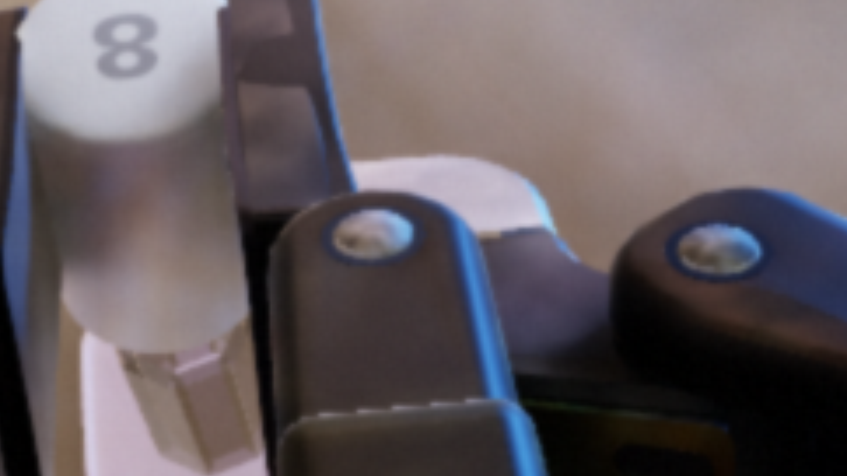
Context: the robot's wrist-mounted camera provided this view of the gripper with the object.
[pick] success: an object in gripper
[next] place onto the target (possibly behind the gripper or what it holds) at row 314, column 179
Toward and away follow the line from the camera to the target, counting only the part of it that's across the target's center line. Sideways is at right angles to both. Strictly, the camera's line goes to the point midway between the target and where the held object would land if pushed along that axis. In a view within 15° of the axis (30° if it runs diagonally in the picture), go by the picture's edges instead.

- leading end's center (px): [164, 259]
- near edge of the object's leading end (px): [198, 347]
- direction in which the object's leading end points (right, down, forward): [0.07, 0.71, 0.70]
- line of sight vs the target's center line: 23 degrees
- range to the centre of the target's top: 19.6 cm
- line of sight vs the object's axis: 34 degrees
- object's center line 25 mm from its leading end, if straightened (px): [115, 124]
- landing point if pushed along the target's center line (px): [189, 329]
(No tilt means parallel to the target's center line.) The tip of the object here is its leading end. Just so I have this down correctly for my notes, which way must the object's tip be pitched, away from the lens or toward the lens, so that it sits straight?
Away
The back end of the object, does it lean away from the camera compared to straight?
Yes
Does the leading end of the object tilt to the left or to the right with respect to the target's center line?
left
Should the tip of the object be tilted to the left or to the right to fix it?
The tip should be tilted to the right.
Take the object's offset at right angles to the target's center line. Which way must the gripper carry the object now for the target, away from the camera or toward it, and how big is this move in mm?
Away from the camera, 1.7 mm.
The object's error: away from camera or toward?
Toward the camera.
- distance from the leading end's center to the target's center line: 1.7 mm
